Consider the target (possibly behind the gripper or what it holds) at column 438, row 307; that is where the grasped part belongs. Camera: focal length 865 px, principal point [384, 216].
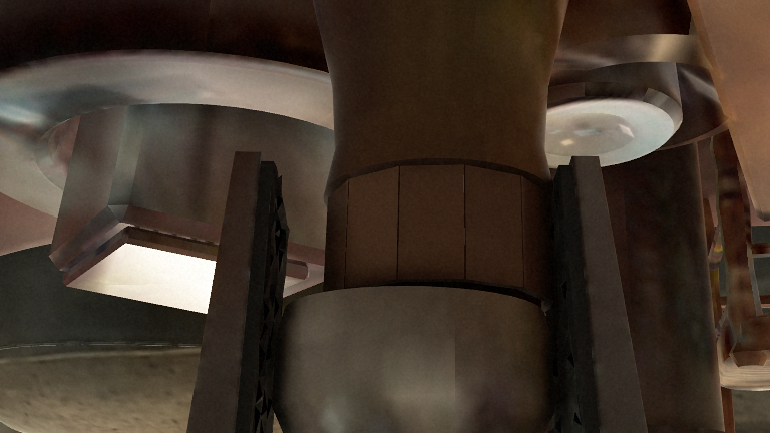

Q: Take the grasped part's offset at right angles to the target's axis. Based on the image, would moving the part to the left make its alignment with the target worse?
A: Yes
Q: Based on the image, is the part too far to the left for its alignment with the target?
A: Yes
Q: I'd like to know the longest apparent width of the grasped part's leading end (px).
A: 265 px
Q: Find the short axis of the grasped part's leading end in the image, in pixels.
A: 53 px
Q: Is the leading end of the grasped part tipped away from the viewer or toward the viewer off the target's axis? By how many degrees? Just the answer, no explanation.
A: Toward, 1.1 deg
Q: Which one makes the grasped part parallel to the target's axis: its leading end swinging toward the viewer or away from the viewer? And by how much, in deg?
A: Away, 1.1 deg
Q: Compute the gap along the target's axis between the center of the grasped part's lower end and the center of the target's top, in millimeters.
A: 1.7 mm
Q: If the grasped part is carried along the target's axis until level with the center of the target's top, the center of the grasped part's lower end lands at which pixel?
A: [413, 304]
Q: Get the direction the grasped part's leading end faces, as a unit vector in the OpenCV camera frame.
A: [0.02, -0.95, 0.31]
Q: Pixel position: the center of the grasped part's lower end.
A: [413, 315]
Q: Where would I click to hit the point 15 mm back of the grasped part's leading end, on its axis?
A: [412, 413]
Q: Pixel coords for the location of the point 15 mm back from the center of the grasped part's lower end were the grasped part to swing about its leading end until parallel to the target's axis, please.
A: [412, 412]
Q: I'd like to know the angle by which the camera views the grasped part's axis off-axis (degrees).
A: 78.6 deg
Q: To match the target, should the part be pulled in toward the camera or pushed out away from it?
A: Pushed out
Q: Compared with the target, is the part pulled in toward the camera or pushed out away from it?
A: Pulled in
